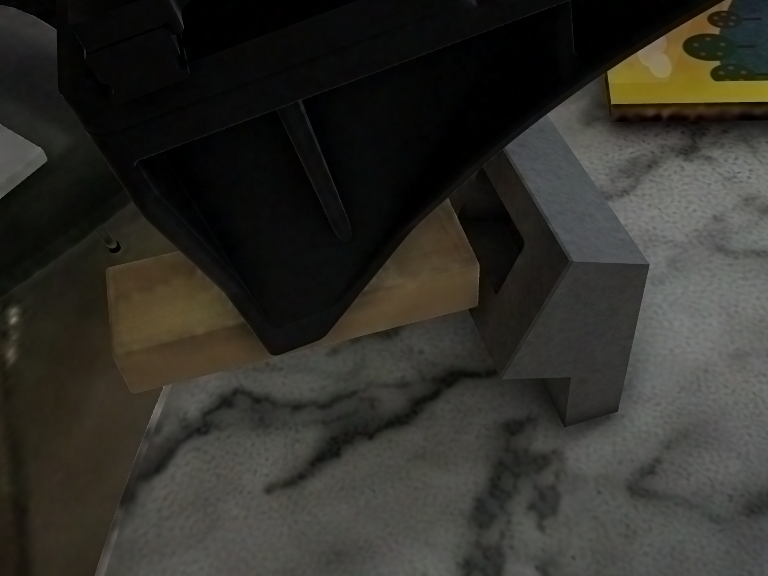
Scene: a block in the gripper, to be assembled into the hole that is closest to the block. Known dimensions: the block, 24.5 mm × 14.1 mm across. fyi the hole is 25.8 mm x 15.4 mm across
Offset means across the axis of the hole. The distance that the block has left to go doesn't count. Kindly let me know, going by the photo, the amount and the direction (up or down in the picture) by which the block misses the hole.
Down, 4.1 mm
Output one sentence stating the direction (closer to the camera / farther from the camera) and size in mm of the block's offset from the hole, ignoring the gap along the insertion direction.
The block is 4.2 mm farther from the camera.
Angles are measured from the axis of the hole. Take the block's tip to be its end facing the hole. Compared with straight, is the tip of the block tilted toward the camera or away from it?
The tip is tilted 15° toward the camera.
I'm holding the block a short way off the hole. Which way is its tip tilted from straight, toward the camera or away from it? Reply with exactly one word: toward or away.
toward
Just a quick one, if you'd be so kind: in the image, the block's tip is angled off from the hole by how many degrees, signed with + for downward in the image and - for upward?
-16°
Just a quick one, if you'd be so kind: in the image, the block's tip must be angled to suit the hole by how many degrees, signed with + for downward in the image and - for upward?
+16°
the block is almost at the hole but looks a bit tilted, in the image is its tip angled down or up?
its tip is angled up.
